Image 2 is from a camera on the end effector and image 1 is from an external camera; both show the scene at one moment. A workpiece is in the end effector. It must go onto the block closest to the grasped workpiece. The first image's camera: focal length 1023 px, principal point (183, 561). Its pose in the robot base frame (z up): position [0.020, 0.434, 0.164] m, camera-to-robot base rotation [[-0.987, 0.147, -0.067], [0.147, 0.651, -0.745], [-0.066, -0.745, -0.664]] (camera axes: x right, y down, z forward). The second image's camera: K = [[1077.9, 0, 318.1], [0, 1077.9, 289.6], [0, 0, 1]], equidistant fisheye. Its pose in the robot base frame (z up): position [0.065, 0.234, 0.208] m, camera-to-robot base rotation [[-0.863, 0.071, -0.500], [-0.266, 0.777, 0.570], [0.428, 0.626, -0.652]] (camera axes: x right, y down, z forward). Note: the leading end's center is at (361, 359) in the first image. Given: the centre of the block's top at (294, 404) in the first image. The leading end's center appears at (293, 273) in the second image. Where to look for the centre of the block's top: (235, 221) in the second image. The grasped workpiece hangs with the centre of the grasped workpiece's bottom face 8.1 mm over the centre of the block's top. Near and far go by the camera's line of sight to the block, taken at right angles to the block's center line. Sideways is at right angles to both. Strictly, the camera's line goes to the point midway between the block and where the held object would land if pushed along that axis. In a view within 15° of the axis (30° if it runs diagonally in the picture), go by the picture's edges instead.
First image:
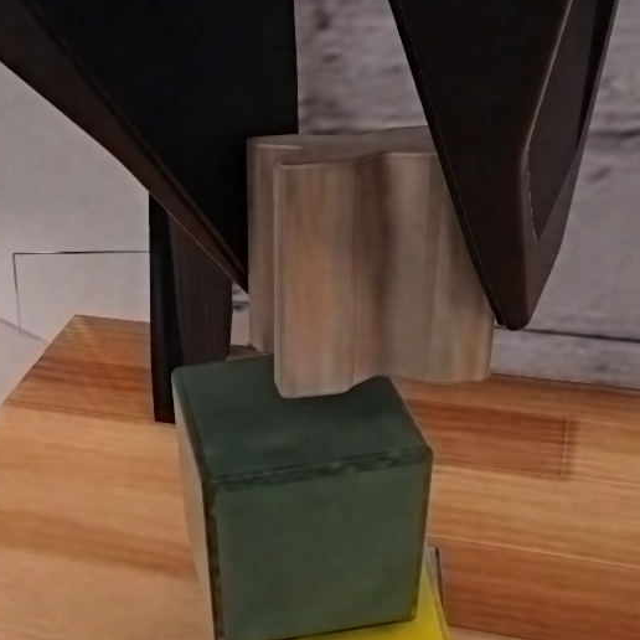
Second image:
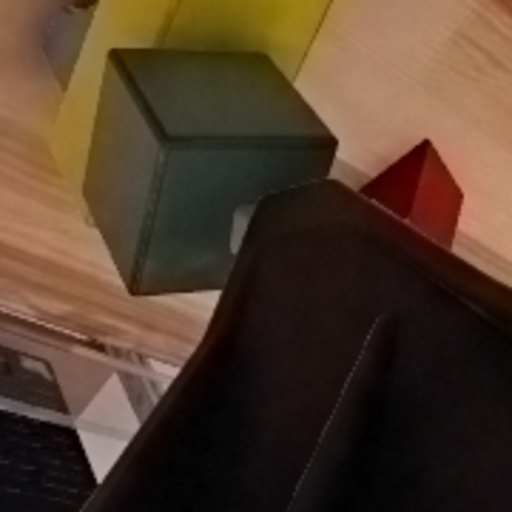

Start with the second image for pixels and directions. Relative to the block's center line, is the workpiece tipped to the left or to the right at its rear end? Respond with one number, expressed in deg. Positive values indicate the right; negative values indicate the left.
10

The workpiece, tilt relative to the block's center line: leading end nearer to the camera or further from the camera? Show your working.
Leading end at (293, 273)
10 mm back along its center line: (327, 302)
If it were straight, that would be at (321, 315)
The difference has a component of 5.9 px nearer to the camera
At about 4.38 px/mm, that's 5.9 / 4.38 = 1.3 mm
Its rear end leans asin(1.3 / 10) = 7° that way, so its leading end points further from the camera
So: further

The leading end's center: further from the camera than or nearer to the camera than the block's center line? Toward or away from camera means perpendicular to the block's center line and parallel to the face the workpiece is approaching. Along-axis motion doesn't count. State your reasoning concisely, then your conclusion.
The second image: leading end at (293, 273), block at (235, 221)
The first image: leading end at (361, 359), block at (294, 404)
Let g be the gap along the axis, d the offset away from the second image's camera, and s the offset to the right in the second image
s ≈ 3.0 mm
In the second image it looks 11.4 mm out along the axis: 0.69 g + 0.72 d - 0.01 s = 11.4
In the first image it looks 5.5 mm out along the axis: 0.84 g - 0.33 d + 0.44 s = 5.5
Solving: g = 8.1 mm, d = 8.1 mm
So: further

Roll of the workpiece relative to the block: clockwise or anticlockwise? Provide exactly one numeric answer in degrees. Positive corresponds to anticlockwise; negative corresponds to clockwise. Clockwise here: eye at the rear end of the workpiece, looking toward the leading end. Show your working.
Across its leading end, its midline runs from (280, 341) to (306, 200)
Matched to the block, that would run from (281, 341) to (305, 200)
So it's rolled about 1° clockwise
So: -1
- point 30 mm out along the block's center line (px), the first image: (296, 177)
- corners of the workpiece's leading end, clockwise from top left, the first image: (245, 339), (428, 324), (496, 381), (282, 401)
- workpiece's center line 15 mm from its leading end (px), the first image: (366, 234)
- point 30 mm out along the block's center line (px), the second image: (320, 352)
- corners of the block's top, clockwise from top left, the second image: (163, 141), (344, 140), (295, 288), (128, 301)
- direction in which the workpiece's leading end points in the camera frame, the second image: [-0.51, -0.44, 0.74]
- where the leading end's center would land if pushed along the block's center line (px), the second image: (271, 241)
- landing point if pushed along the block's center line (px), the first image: (358, 414)
